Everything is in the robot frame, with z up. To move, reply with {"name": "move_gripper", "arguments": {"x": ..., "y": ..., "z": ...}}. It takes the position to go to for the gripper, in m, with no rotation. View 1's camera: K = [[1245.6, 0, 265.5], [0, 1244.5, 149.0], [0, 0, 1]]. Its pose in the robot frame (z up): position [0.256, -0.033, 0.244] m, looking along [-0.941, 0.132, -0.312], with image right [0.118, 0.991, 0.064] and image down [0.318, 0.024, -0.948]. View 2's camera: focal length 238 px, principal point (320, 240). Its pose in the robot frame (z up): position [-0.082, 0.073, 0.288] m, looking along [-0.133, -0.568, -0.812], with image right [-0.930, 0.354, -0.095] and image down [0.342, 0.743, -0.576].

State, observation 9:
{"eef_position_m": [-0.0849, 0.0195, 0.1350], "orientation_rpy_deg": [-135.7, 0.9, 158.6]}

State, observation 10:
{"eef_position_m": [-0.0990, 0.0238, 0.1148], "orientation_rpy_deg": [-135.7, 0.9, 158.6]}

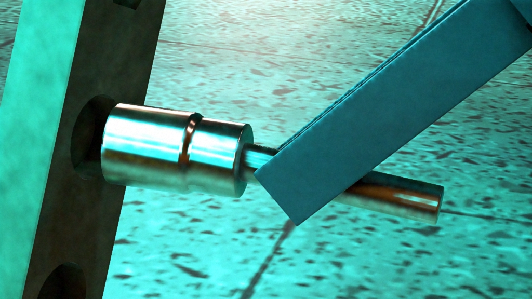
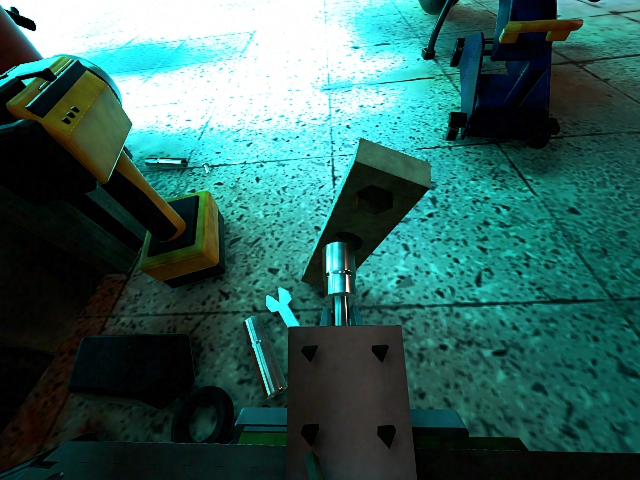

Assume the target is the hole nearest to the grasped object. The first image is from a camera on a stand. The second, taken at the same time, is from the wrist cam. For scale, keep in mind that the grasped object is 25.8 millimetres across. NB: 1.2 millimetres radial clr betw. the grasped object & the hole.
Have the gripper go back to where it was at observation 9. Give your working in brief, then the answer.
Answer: Now at [-0.0990, 0.0238, 0.1148]
Move by [0.0141, -0.0043, 0.0202]
x: -0.0990 + 0.0141 = -0.0849
y: 0.0238 - 0.0043 = 0.0195
z: 0.1148 + 0.0202 = 0.1350
Answer: {"name": "move_gripper", "arguments": {"x": -0.0849, "y": 0.0195, "z": 0.1350}}

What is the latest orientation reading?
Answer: [-135.7, 0.9, 158.6]

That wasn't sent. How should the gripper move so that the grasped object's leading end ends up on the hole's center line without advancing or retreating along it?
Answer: {"name": "move_gripper", "arguments": {"x": -0.1035, "y": 0.0269, "z": 0.1130}}

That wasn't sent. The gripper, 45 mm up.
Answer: {"name": "move_gripper", "arguments": {"x": -0.0990, "y": 0.0238, "z": 0.1598}}
